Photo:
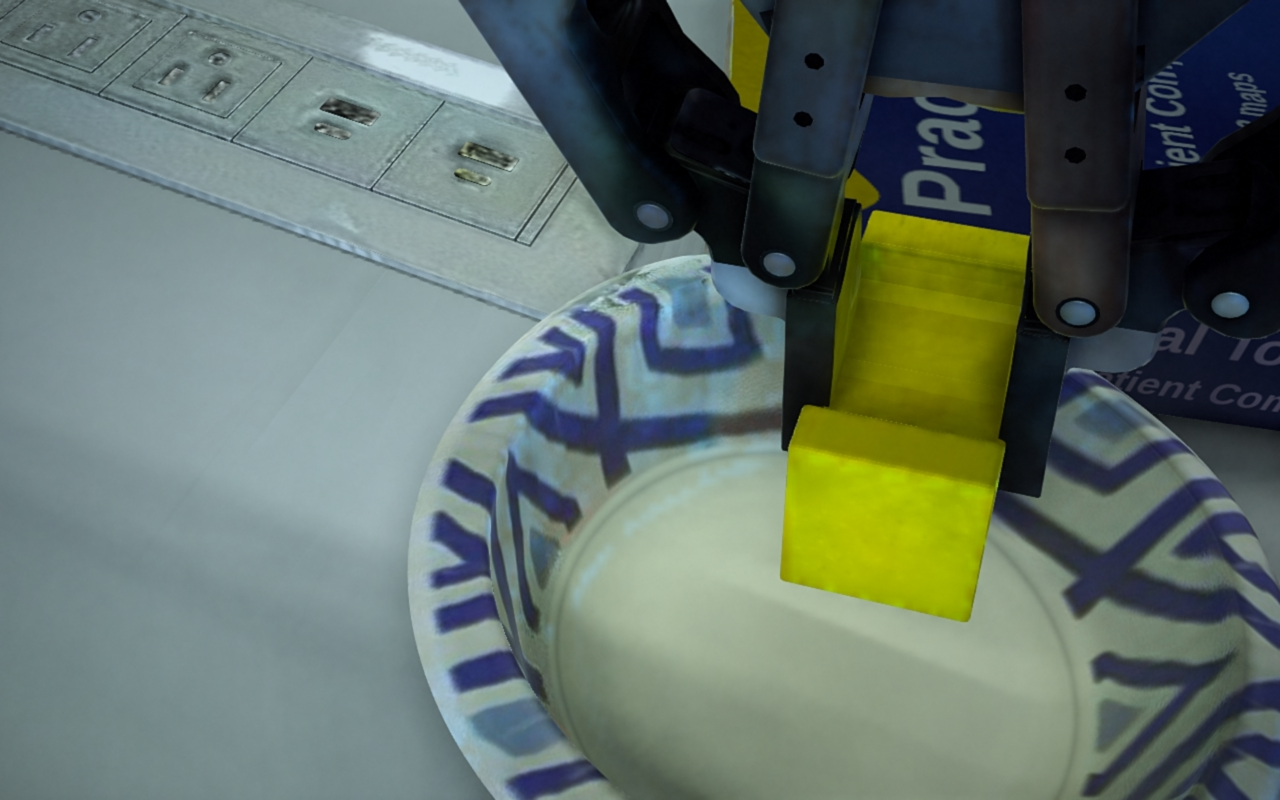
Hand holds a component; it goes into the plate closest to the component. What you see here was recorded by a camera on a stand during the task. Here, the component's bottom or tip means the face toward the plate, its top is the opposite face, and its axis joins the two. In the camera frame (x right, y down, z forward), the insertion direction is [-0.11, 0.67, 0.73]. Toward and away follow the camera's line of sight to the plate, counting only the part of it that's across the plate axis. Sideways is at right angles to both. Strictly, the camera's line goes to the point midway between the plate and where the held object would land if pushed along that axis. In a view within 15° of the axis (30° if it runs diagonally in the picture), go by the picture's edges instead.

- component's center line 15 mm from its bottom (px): (918, 402)
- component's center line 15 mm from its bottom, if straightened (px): (931, 407)
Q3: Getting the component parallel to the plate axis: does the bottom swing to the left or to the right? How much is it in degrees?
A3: 9° left
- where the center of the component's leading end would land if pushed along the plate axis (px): (884, 531)
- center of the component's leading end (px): (908, 468)
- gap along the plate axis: 16.8 mm
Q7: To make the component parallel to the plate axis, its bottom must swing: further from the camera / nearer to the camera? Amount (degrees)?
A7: 1° further
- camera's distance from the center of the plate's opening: 26.4 cm
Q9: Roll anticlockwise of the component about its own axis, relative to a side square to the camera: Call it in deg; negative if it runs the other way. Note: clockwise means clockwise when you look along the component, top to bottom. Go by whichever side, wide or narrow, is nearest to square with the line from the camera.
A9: -5
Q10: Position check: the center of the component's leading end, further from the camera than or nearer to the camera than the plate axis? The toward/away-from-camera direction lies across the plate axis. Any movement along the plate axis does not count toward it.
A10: further
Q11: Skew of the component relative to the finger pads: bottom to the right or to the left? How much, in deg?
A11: 1° left
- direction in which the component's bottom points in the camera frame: [0.02, 0.73, 0.68]
